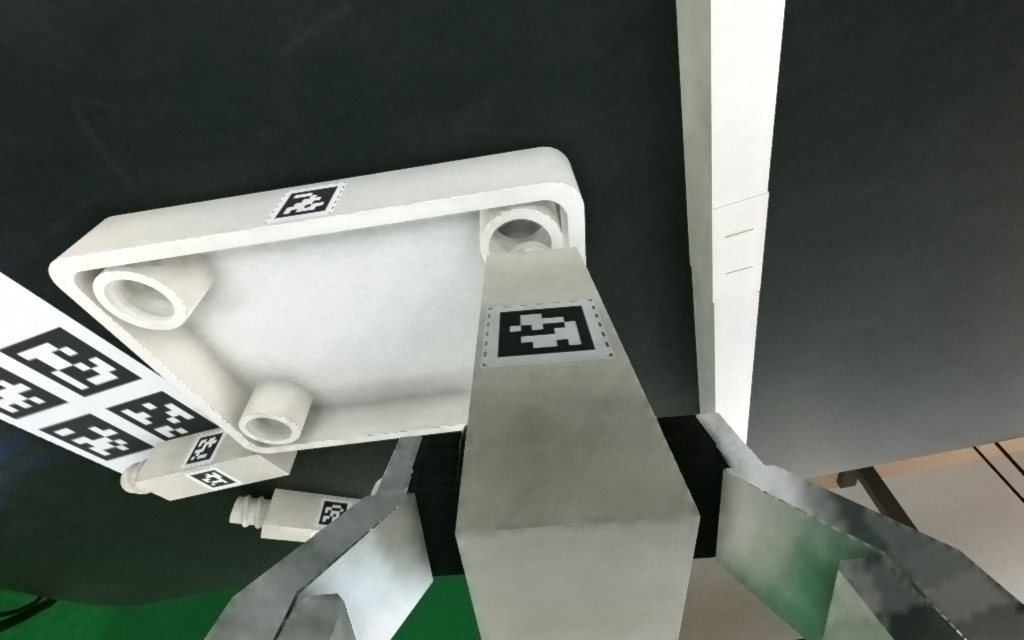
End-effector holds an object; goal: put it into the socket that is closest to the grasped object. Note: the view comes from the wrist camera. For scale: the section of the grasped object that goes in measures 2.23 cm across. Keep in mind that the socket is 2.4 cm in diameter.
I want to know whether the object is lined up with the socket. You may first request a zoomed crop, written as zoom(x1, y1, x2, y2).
zoom(380, 100, 740, 460)
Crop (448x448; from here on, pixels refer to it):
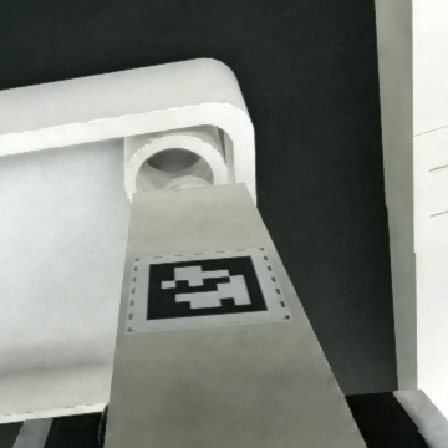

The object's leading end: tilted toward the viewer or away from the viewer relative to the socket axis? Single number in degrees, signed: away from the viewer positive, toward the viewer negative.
15

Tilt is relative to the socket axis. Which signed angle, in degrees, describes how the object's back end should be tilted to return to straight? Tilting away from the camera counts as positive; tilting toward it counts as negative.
+15°

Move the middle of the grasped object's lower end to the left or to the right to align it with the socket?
Left

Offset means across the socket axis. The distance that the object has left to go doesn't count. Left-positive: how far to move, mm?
3.2 mm

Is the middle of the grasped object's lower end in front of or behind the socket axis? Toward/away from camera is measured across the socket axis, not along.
Behind
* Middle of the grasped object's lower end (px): (187, 205)
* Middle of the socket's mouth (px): (174, 182)
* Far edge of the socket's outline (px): (178, 213)
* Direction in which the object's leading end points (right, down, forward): [-0.01, -0.48, 0.88]
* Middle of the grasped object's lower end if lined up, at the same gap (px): (175, 187)
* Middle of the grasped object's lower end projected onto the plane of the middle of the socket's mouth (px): (186, 200)
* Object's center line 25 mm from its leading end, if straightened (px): (194, 257)
